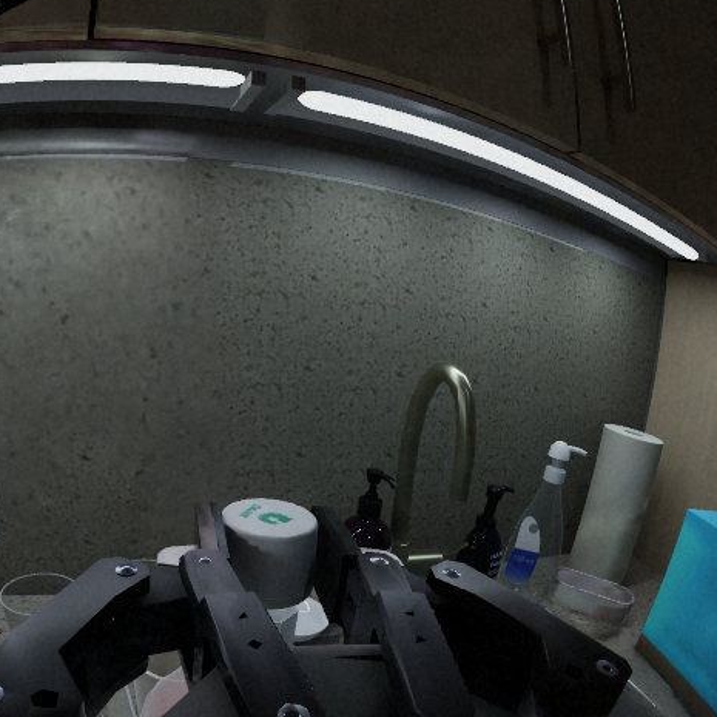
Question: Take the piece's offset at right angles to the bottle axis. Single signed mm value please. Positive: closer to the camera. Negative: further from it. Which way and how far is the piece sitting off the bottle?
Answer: 12
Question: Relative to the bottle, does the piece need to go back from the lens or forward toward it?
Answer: Back from the lens, 12 mm.
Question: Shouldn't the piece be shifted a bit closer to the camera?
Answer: No
